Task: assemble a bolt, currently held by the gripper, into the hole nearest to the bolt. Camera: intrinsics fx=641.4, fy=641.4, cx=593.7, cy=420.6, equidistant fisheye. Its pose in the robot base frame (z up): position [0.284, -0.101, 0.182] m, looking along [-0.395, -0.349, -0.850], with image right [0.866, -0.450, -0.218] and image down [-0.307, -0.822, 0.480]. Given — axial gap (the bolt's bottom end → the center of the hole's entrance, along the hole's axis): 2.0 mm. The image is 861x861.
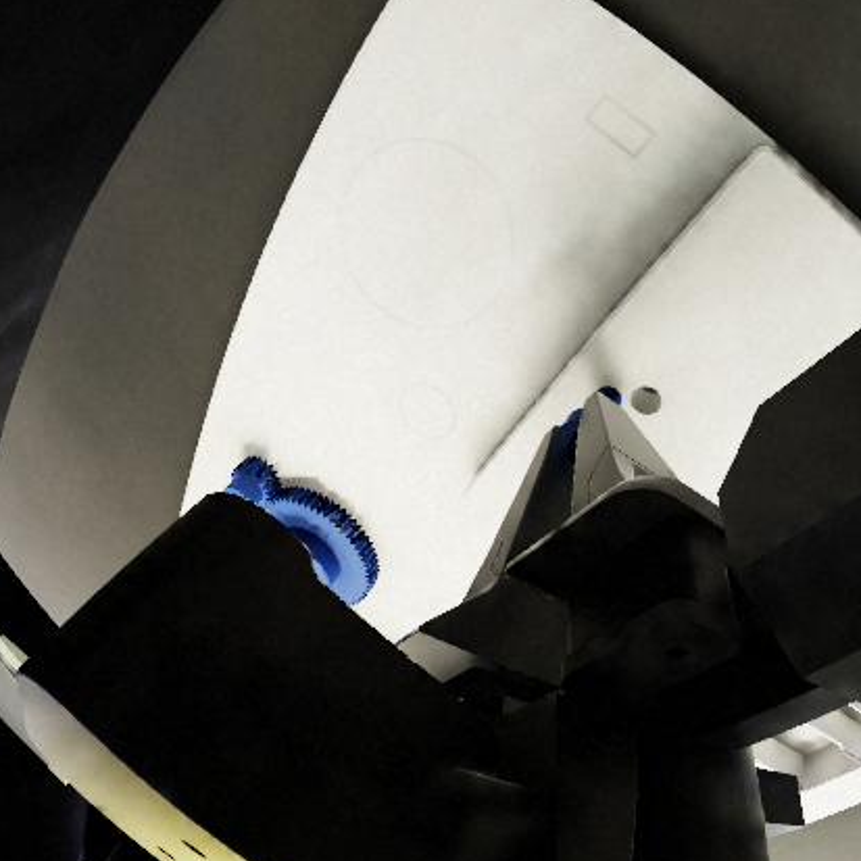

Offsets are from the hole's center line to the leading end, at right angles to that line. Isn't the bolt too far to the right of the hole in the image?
No
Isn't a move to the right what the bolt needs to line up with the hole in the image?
Yes
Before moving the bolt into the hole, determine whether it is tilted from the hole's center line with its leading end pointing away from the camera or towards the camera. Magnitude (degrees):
Unclear from this view: probably between 23° towards and 13° away. A closer look or another angle would help.
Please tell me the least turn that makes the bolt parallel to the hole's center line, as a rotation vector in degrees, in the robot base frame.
[4, 1, 0]
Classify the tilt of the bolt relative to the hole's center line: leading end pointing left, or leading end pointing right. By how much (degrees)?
Hard to tell from this view: somewhere between 18° left and 18° right. I'd look again from closer, or from another side.
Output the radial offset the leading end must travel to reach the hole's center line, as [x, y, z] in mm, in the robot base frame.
[9.2, -5.4, 0.0]
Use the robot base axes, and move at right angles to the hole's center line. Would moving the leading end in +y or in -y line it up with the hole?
-y
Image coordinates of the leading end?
[608, 398]
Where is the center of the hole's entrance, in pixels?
[646, 400]
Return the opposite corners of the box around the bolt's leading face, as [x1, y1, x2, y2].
[595, 385, 622, 411]
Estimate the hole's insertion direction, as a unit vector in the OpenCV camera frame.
[0.22, -0.48, 0.85]
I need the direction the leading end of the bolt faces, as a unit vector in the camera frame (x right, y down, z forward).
[0.27, -0.42, 0.87]
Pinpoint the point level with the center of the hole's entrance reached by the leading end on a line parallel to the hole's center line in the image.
[609, 395]
